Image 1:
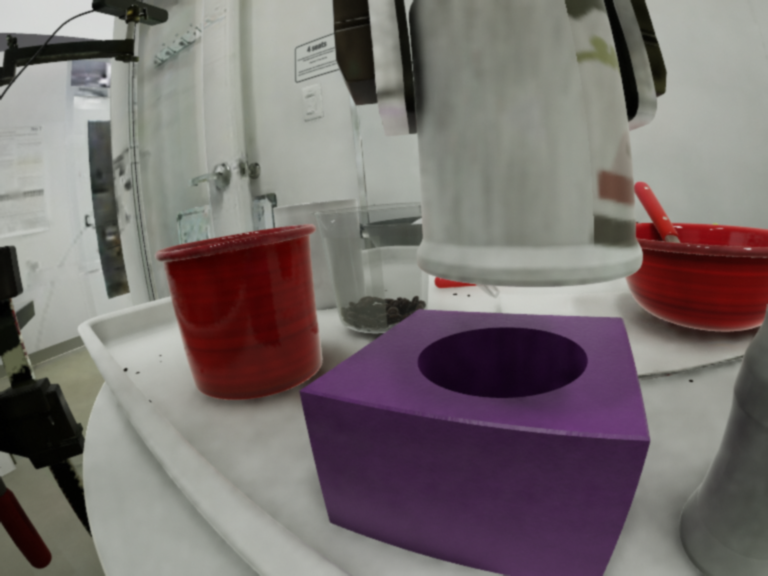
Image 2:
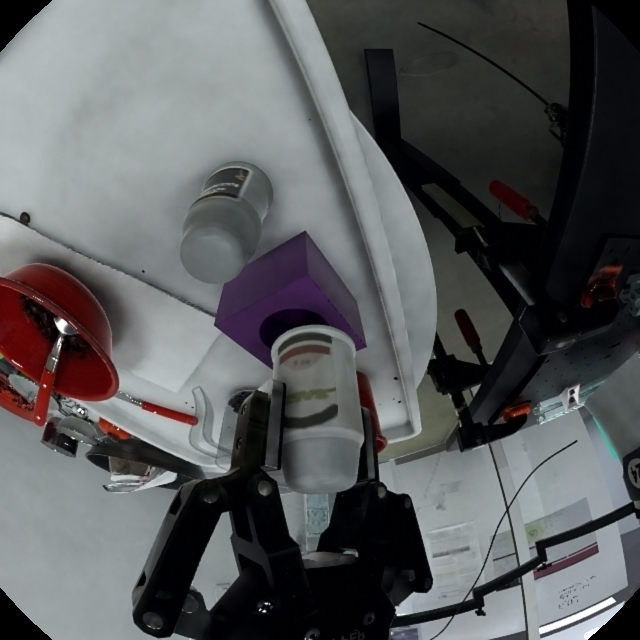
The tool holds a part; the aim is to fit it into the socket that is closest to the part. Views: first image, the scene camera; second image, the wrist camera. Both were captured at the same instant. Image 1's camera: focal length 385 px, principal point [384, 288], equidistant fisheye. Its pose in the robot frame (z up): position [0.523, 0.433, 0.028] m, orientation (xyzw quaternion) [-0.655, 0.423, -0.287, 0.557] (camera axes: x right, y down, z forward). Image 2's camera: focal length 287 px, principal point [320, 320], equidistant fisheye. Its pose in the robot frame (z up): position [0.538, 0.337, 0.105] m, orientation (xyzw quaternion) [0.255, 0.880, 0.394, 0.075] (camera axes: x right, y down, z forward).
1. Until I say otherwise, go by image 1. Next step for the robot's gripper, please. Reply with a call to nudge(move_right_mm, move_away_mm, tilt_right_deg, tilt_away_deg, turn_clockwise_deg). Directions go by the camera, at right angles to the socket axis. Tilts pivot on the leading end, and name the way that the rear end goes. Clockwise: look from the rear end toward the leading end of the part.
nudge(-6.3, 19.4, -1, 0, 0)

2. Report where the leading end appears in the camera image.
[529, 262]

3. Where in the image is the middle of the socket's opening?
[502, 355]

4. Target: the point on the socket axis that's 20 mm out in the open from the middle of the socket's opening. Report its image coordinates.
[501, 281]

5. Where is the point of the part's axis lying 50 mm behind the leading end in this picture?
[507, 15]

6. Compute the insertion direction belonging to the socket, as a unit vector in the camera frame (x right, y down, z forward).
[0.10, 0.97, 0.21]

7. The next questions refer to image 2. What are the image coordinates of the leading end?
[313, 352]

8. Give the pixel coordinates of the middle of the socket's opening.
[294, 333]

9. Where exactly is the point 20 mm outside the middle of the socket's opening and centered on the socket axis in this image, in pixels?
[295, 359]

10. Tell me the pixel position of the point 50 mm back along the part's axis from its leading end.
[318, 443]

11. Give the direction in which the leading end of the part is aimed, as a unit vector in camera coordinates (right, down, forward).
[-0.06, -0.72, 0.69]

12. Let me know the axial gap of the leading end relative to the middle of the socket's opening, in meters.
0.028 m

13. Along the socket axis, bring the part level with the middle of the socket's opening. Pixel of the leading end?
[310, 313]

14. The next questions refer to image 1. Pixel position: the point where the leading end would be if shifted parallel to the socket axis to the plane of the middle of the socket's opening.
[527, 391]
